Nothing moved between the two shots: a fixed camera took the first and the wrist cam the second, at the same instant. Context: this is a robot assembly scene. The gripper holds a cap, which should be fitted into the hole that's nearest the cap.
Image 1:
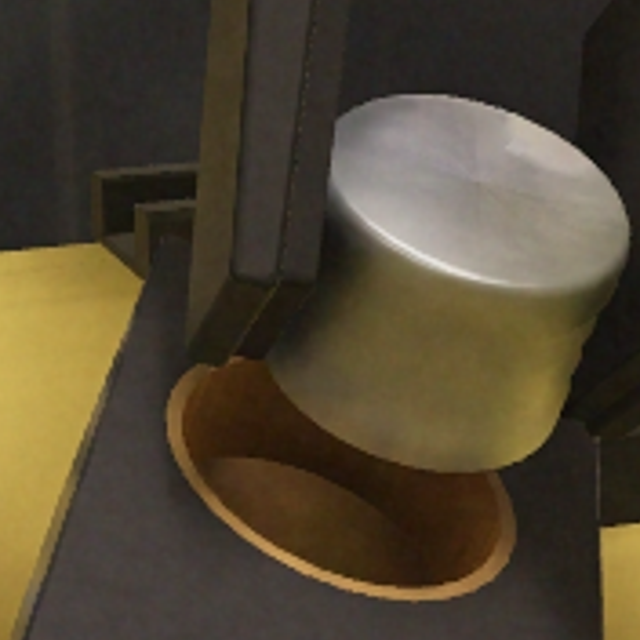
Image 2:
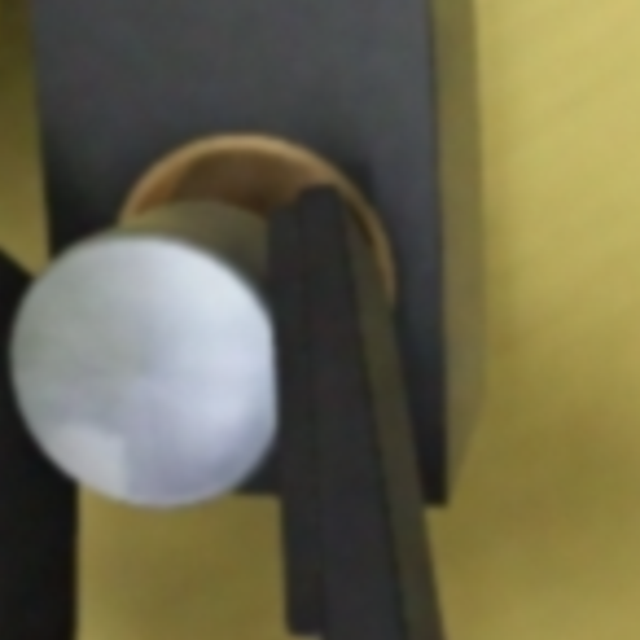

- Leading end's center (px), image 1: [406, 372]
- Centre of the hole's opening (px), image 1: [342, 466]
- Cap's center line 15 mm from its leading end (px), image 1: [453, 247]
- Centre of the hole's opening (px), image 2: [248, 278]
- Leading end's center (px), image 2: [202, 323]
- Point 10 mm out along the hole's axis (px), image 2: [221, 304]
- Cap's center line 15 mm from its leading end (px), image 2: [164, 357]
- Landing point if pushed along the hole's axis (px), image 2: [234, 294]
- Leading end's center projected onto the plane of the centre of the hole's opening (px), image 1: [363, 460]
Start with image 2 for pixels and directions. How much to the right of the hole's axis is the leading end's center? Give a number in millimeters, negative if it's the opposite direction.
-2
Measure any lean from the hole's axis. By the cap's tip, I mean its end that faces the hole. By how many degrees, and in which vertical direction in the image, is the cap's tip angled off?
6° down
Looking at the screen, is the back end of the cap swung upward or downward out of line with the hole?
upward
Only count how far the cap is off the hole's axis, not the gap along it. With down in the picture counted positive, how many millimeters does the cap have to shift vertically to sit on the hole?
-2 mm
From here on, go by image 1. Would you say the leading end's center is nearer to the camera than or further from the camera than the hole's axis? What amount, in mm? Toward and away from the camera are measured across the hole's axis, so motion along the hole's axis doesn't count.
2 mm further
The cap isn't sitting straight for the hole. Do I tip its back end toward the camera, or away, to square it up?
Away
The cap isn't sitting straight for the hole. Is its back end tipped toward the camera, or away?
Toward
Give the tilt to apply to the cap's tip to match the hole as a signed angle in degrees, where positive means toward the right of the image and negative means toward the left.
-4°
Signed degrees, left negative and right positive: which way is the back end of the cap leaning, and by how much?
-4°
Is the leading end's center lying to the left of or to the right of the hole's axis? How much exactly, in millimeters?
2 mm right
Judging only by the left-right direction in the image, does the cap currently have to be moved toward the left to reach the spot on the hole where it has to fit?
Yes
